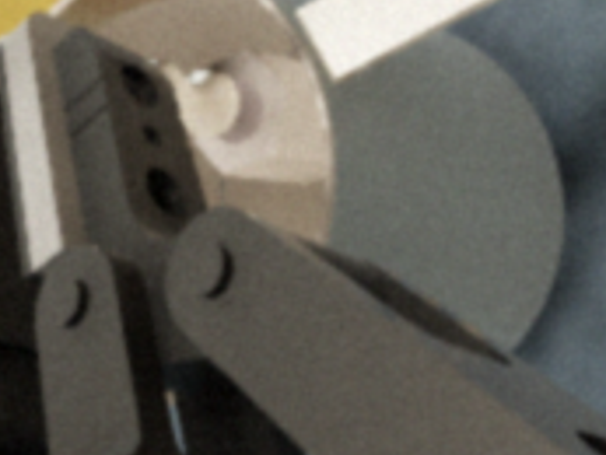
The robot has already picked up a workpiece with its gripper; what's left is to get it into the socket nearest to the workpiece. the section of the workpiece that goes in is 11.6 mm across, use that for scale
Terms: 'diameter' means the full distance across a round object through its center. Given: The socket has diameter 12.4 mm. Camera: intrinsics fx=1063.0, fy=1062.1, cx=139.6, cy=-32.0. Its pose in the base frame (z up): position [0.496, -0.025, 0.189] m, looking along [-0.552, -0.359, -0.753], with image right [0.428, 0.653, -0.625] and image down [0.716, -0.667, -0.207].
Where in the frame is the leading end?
[213, 103]
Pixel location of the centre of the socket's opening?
[235, 110]
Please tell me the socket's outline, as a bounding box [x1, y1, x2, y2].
[208, 78, 262, 144]
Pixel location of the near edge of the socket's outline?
[262, 116]
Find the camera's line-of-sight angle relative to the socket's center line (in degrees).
34.3
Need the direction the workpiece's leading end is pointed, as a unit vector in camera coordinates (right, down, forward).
[0.61, 0.18, 0.77]
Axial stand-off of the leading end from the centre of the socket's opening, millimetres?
12.9 mm
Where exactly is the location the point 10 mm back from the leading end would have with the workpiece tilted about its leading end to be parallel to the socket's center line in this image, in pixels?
[180, 97]
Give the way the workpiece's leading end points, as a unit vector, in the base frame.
[-0.04, 0.00, -1.00]
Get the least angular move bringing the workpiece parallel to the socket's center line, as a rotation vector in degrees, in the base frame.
[0, -2, 0]
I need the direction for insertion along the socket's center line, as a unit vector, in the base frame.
[0.00, 0.00, -1.00]
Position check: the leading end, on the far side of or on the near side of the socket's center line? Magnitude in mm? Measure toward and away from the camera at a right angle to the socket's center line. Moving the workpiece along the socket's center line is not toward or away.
4.1 mm to the near side
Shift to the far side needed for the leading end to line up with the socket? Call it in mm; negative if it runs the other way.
4.1
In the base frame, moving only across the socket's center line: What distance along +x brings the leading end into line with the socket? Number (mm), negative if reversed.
-2.6
